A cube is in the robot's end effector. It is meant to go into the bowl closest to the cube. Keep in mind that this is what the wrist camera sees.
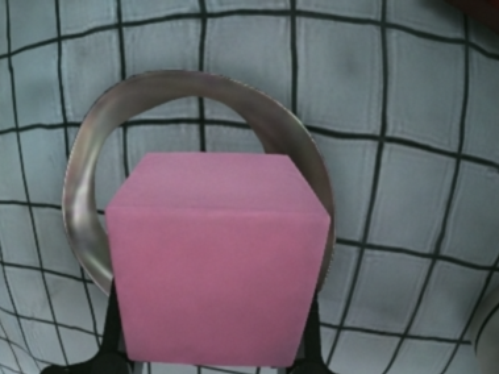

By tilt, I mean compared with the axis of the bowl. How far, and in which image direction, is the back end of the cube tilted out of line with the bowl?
13.4° to the right
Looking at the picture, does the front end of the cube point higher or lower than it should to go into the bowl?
higher
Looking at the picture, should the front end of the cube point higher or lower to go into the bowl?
lower
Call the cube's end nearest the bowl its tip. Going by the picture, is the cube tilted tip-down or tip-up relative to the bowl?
tip-up
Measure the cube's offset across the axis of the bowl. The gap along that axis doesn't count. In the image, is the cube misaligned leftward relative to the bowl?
No
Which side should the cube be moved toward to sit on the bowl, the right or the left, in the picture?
left
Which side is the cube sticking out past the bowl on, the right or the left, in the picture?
right
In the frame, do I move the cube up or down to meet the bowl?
down
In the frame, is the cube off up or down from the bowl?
up
